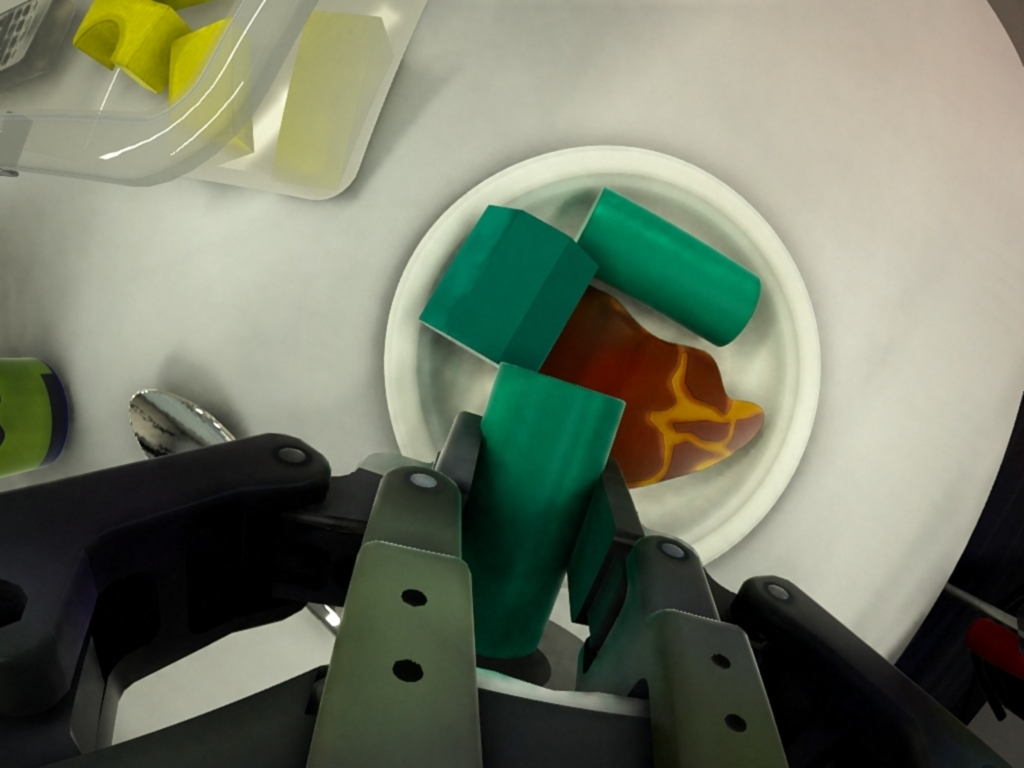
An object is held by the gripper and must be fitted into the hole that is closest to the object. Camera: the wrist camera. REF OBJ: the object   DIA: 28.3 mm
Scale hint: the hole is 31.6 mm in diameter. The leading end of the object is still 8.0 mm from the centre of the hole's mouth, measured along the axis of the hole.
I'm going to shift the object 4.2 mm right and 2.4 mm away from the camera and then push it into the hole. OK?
Yes. It's already straight, so go ahead.
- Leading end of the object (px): (481, 625)
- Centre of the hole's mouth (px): (489, 653)
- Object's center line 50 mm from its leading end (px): (549, 423)
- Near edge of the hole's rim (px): (478, 686)
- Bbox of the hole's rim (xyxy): [426, 619, 551, 693]
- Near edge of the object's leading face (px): (469, 653)
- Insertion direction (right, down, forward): [-0.31, 0.95, 0.03]
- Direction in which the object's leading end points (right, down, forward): [-0.31, 0.95, 0.03]
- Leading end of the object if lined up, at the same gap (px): (499, 626)
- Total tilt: 0 deg
